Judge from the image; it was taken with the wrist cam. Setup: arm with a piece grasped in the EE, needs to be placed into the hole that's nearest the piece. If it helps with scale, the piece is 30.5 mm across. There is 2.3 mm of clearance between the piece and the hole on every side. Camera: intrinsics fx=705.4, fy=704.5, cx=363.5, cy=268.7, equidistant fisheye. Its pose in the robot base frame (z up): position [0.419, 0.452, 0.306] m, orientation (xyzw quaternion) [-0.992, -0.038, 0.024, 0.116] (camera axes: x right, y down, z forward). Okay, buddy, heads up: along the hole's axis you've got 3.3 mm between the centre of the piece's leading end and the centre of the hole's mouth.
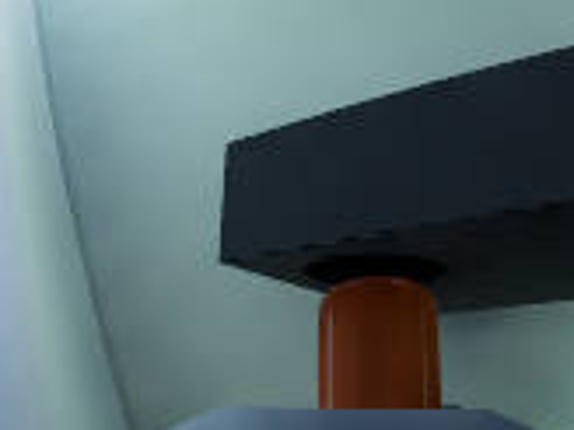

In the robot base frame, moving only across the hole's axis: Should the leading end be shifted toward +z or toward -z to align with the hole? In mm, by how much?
Hard to tell from this view: probably between 1.0 mm -z and 15.0 mm +z. I'd look again from closer, or from another side.
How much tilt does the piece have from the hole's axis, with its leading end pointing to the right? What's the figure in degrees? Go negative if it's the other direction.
-1
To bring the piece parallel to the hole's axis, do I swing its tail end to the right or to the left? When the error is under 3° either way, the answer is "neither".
neither
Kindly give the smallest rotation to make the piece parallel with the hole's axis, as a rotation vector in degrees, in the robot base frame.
[11, 1, -1]
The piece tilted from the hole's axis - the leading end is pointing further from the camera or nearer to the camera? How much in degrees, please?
11° further
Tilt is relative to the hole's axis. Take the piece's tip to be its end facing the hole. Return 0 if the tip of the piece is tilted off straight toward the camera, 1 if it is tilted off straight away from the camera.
1
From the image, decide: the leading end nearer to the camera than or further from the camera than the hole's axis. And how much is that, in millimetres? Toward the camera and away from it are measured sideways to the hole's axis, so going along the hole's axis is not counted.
Can't tell exactly from this view: probably between 1.0 mm further and 17.0 mm further. I'd look again from closer, or from another side.
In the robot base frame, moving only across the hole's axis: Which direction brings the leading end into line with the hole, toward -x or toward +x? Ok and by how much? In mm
0.1 mm -x
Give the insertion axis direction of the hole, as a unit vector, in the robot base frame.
[-0.08, 1.00, 0.00]
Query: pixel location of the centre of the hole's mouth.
(375, 271)
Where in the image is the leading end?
(377, 294)
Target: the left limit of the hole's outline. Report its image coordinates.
(303, 271)
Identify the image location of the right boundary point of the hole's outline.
(447, 271)
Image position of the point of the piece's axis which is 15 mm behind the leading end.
(378, 349)
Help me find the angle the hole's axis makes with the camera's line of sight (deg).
77
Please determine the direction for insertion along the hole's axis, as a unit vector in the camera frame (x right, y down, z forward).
[0.00, -0.97, 0.23]
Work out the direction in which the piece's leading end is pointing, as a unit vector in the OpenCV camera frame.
[-0.01, -0.91, 0.42]
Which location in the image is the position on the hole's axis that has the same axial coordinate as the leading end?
(375, 285)
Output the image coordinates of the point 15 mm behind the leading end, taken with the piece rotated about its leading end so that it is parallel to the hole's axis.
(377, 352)
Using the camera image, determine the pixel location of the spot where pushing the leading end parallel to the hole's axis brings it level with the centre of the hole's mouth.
(377, 281)
